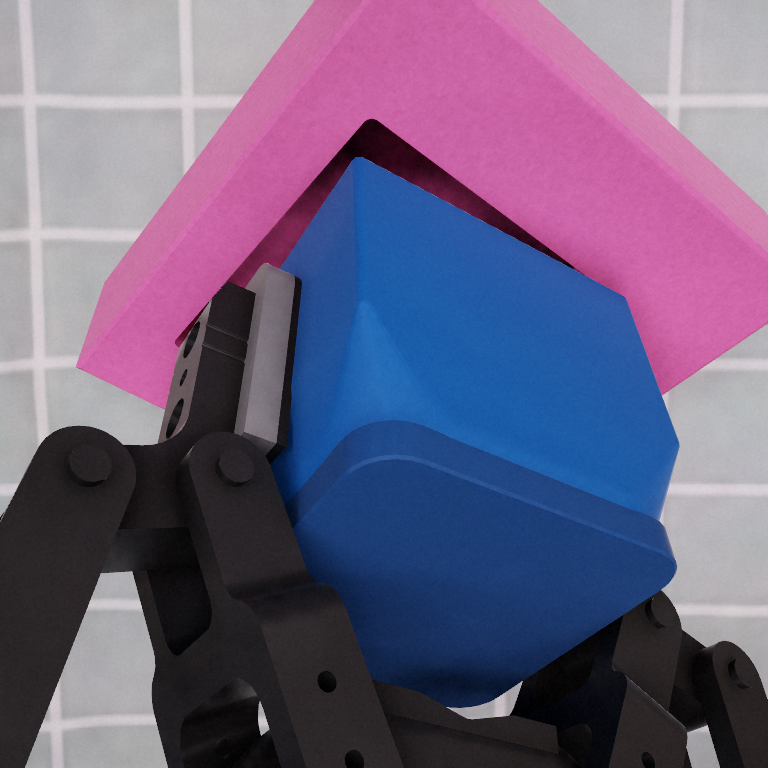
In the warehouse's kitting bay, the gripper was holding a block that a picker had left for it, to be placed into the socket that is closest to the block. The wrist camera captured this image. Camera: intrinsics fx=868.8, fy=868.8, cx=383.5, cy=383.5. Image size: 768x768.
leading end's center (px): (409, 341)
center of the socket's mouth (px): (395, 324)
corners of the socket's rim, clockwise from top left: (370, 115), (625, 305), (412, 469), (171, 344)
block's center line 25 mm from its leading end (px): (417, 434)
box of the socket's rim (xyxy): [171, 115, 625, 469]
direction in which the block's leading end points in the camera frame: [-0.04, -0.71, 0.70]
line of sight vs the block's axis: 42.6°
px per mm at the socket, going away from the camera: 3.7
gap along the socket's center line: 3.7 mm
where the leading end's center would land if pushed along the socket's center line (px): (408, 328)
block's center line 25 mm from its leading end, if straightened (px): (414, 433)

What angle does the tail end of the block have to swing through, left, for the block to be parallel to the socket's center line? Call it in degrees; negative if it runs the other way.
1.4

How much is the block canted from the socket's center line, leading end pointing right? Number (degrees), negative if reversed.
-1.4

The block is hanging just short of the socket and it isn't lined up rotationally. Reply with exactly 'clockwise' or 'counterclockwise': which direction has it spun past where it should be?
counterclockwise

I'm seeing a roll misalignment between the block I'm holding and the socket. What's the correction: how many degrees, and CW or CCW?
7.2° CW

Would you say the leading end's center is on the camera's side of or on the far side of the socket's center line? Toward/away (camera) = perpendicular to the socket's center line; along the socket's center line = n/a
far side

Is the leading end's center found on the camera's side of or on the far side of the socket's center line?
far side
